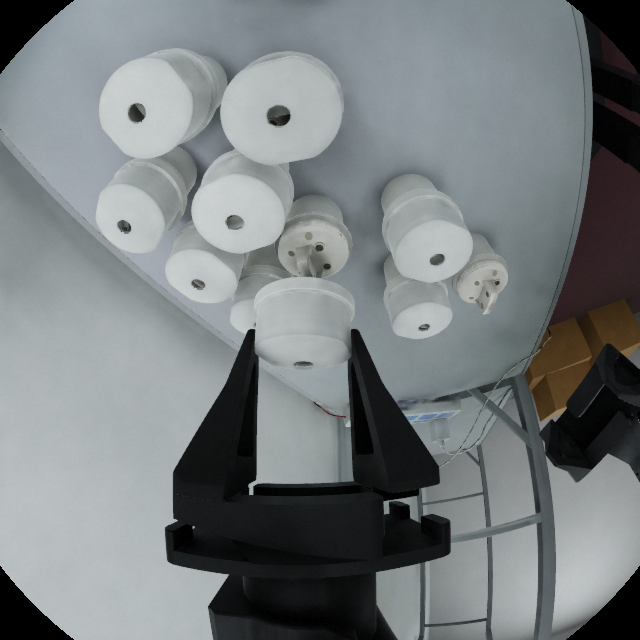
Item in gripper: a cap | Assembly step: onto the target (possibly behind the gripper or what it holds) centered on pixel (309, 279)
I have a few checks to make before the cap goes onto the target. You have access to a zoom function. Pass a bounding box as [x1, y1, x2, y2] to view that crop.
[220, 250, 370, 400]
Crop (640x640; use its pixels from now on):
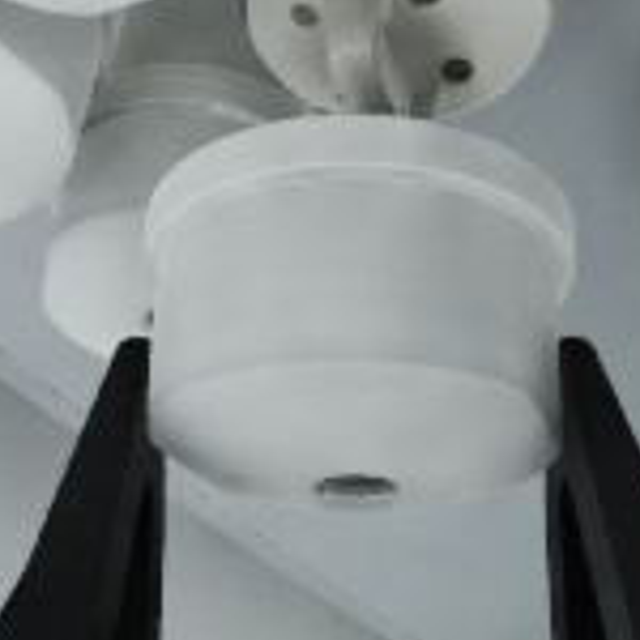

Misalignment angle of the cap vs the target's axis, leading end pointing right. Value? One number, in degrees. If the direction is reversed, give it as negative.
-1

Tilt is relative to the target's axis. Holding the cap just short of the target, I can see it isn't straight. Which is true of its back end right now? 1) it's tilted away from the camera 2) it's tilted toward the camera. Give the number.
1

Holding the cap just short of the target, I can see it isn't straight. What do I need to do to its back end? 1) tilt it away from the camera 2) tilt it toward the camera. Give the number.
2

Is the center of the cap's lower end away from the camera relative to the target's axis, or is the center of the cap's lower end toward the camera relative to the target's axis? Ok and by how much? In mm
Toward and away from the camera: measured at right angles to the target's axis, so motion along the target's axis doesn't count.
Toward, 2.2 mm

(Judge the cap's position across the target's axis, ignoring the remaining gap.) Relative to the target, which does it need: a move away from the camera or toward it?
away

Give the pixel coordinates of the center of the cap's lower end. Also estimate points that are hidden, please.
(359, 236)

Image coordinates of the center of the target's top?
(379, 126)

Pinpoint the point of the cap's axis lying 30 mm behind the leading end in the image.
(355, 478)

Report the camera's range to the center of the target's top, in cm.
15.6 cm

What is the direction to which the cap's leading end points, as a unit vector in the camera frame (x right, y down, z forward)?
[-0.01, -0.89, 0.45]

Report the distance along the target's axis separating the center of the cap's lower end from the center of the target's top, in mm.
20.3 mm

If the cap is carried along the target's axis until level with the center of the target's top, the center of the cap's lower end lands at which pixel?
(364, 114)

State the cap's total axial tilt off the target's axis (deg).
9°
